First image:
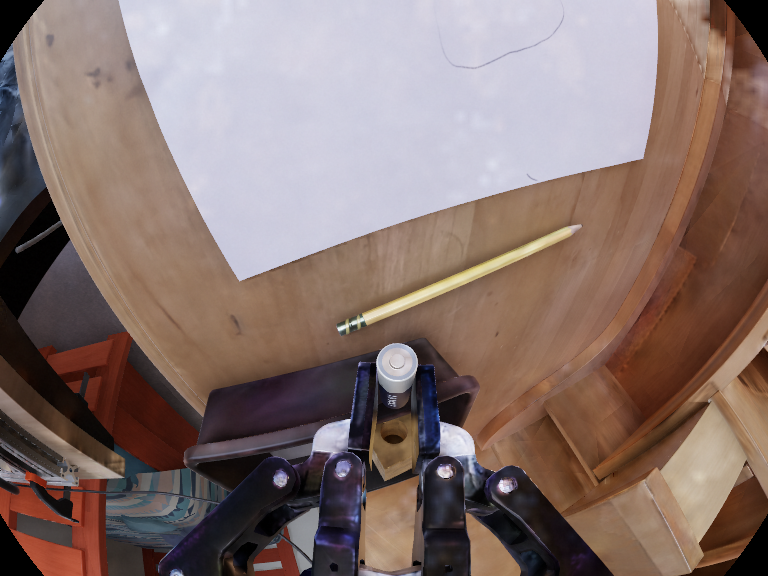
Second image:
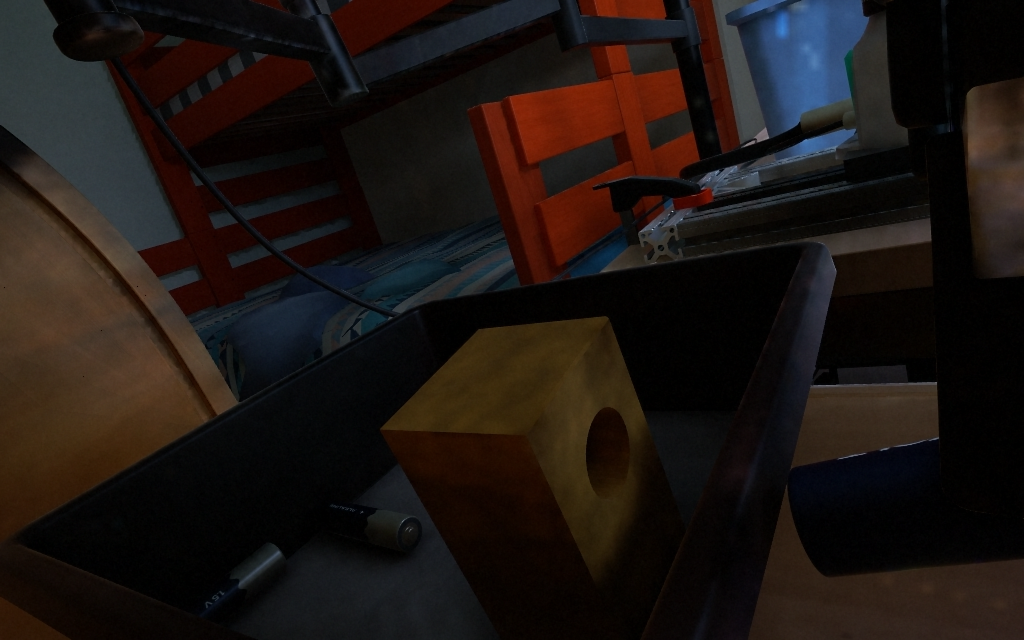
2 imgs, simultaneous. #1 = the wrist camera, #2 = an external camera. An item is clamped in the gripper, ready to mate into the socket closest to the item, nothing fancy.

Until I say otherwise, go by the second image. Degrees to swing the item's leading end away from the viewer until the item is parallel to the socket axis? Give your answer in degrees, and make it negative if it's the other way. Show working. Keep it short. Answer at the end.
If it were straight, the item would be seen about 79° from end-on
It's seen about 75° from end-on
Its back end leans 79 - 75 = 4° toward the viewer, so its leading end points away from the viewer
So: -4
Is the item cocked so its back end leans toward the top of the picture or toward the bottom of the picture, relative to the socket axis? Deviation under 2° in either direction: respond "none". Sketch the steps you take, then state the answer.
Leading end at x=809, y=520
10 mm back along its center line: x=892, y=508
If it were straight, that would be at x=898, y=530
The difference has a component of 22.2 px toward the top of the picture
At about 8.52 px/mm, that's 22.2 / 8.52 = 2.6 mm
Its back end leans asin(2.6 / 10) = 15° that way, so its leading end points toward the bottom of the picture
So: Up
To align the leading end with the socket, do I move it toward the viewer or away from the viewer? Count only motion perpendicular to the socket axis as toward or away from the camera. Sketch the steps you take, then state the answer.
The second image: leading end at x=809, y=520, socket at x=609, y=453
The first image: leading end at x=394, y=395, socket at x=394, y=431
Let g be the gap along the axis, d the offset away from the second image's camera, and s the offset downward in the second image
s ≈ 7.2 mm
In the second image it looks 26.5 mm out along the axis: 0.88 g + 0.47 d - 0.02 s = 26.5
In the first image it looks -0.9 mm across the axis (right is positive): -0.97 d + 0.23 s = -0.9
Solving: g = 28.9 mm, d = 2.6 mm
So: Toward
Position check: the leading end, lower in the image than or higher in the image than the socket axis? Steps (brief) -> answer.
Leading end at x=809, y=520, socket at x=609, y=453
Gap along the axis ≈ 28.8 mm
Pushed straight in, it lands at x=615, y=499
Its miss has a component of 45.8 px toward the bottom of the picture
Scale that way ≈ 6.33 px/mm
Offset = 45.8 / 6.33 = 7.2 mm
So: Lower
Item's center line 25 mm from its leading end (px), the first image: x=395, y=381
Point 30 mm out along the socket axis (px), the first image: x=395, y=408
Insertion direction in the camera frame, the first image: [0.00, 0.76, 0.66]
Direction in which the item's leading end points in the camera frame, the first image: [0.01, 0.55, 0.83]
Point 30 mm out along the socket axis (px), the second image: x=812, y=464
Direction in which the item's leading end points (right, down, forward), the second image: [-0.74, 0.35, 0.57]
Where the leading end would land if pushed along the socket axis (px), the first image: x=393, y=419
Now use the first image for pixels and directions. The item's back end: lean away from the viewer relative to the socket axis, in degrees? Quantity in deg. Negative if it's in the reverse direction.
-16
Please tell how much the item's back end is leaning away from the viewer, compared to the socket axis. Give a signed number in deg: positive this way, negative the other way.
-16
